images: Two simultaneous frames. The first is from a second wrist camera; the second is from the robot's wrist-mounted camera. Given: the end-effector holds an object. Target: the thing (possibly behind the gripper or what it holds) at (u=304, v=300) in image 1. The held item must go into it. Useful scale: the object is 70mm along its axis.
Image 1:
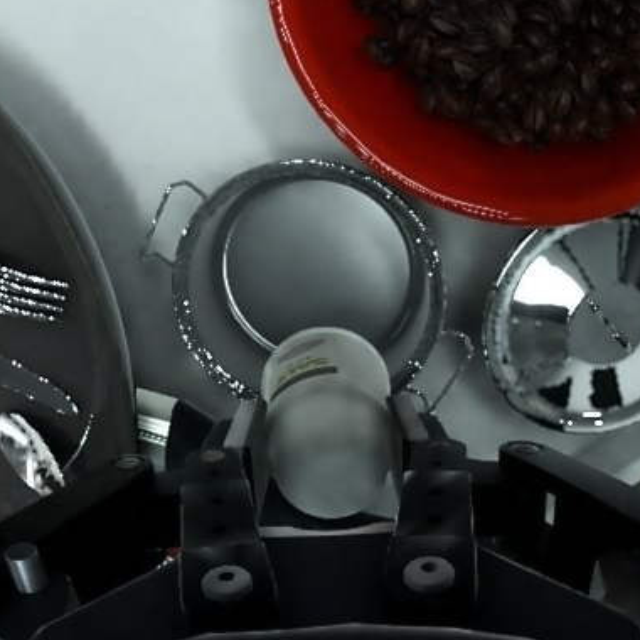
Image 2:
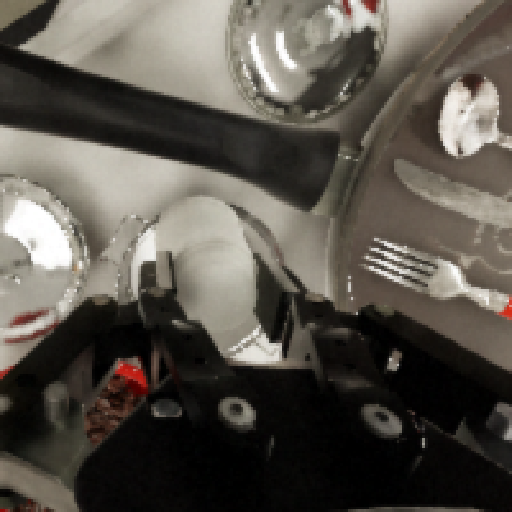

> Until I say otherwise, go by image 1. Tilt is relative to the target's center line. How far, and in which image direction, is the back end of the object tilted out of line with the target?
5° to the right

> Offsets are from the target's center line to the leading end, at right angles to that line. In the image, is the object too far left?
No

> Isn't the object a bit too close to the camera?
No

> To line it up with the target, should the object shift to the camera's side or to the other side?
the camera's side

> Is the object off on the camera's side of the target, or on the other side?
the other side

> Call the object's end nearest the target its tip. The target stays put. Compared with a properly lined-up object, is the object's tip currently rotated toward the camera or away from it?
The tip is rotated 12° away from the camera.

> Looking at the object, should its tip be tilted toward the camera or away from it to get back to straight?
toward

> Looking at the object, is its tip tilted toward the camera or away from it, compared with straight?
away
